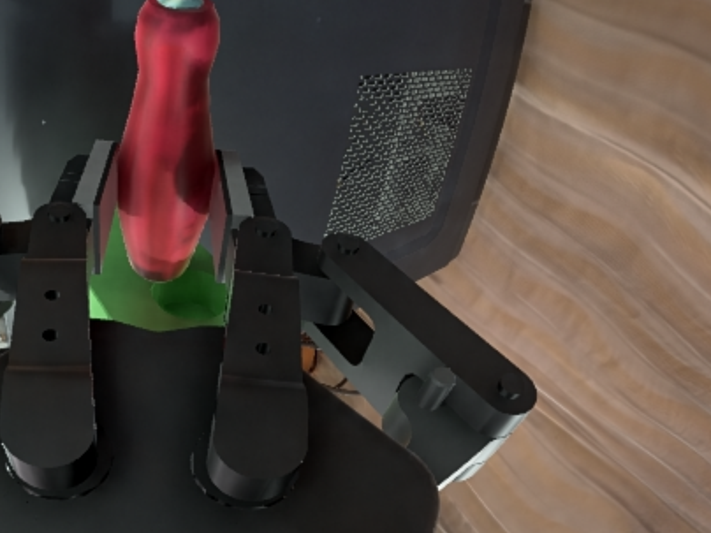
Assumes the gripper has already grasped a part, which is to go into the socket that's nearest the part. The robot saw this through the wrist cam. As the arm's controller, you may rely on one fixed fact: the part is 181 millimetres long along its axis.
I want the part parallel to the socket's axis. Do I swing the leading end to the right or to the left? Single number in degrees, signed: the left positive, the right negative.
+1
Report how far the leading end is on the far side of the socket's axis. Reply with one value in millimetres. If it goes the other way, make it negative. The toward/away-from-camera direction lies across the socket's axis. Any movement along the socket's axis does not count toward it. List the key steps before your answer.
Leading end at (158, 266), socket at (191, 293)
Gap along the axis ≈ 4.8 mm
Pushed straight in, it lands at (157, 276)
Its miss has a component of 11.9 px further from the camera
Scale that way ≈ 1.72 px/mm
Offset = 11.9 / 1.72 = 6.9 mm
Answer: +6.9
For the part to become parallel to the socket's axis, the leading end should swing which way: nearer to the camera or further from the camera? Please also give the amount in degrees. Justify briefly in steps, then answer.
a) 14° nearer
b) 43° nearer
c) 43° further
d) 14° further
If it were straight, the part would be seen about 53° from end-on
It's seen about 39° from end-on
Its back end leans 53 - 39 = 14° nearer to the camera, so its leading end points further from the camera
Answer: a
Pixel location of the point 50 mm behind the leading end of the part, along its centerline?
(166, 158)
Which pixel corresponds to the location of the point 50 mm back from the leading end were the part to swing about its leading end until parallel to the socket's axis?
(172, 139)
